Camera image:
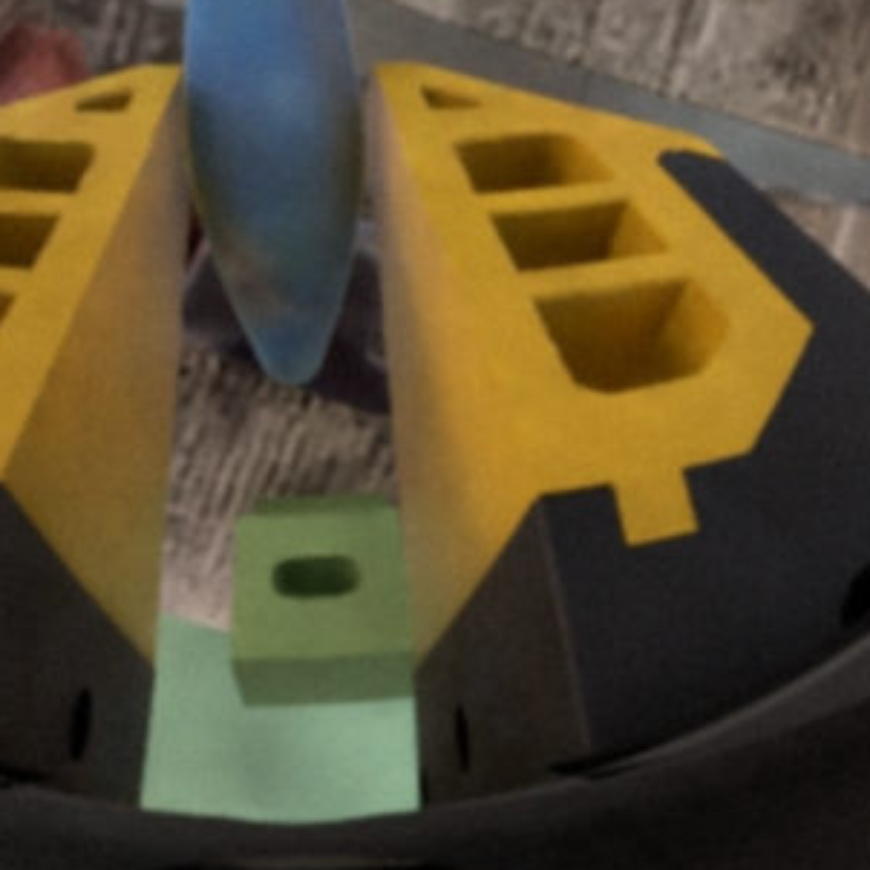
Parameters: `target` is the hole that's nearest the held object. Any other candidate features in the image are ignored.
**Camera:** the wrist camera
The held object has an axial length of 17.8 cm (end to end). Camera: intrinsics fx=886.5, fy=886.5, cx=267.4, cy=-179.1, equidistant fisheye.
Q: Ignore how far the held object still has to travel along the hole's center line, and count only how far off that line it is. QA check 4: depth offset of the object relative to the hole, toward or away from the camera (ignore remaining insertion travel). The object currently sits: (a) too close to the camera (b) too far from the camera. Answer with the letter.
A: b
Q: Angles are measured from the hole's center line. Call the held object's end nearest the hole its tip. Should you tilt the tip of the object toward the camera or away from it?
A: toward
